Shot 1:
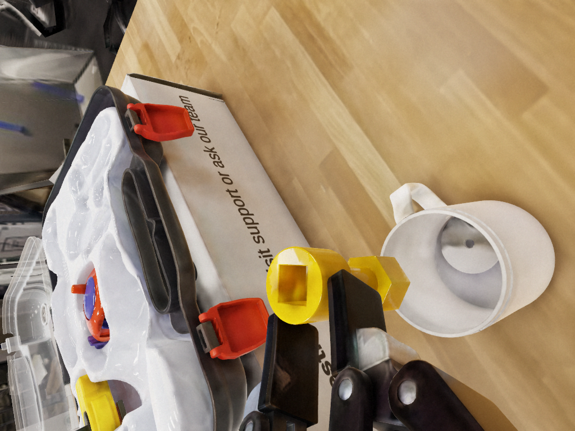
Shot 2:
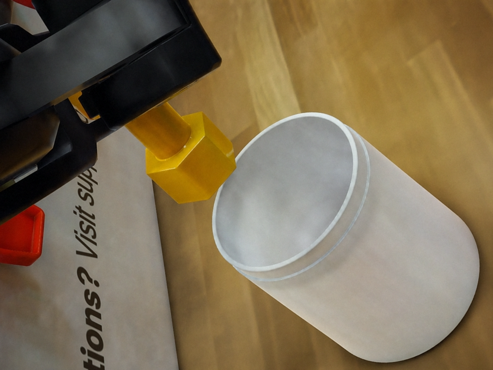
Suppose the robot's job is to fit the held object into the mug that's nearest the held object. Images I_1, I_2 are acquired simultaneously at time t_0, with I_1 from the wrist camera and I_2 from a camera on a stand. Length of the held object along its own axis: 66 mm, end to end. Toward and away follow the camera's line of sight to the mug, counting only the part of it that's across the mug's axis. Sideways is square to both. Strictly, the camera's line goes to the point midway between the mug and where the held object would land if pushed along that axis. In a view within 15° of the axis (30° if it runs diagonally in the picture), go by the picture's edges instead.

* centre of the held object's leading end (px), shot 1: (383, 283)
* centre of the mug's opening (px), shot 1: (435, 272)
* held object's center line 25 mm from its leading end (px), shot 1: (355, 284)
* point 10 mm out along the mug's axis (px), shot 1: (426, 275)
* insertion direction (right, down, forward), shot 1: [0.70, -0.02, 0.72]
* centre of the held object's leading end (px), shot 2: (205, 173)
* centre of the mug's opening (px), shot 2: (280, 188)
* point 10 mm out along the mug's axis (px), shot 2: (263, 175)
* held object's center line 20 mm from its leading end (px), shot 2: (170, 138)
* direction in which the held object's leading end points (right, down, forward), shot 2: [0.57, 0.59, 0.57]
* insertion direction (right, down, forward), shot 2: [0.62, 0.47, 0.62]
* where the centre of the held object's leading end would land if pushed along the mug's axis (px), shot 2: (240, 199)
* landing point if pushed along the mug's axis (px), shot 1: (402, 278)
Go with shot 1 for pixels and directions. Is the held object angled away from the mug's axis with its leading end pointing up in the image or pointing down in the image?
down
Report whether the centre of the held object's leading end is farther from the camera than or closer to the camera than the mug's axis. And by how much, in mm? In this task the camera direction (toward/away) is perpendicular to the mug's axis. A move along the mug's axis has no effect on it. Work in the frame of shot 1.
18 mm farther
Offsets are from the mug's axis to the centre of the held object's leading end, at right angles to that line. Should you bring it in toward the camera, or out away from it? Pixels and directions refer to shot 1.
In toward the camera
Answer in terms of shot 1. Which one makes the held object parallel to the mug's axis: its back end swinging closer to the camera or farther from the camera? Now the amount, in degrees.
3 degrees farther
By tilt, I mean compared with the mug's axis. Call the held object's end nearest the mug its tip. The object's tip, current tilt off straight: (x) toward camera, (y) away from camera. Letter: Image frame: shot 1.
y
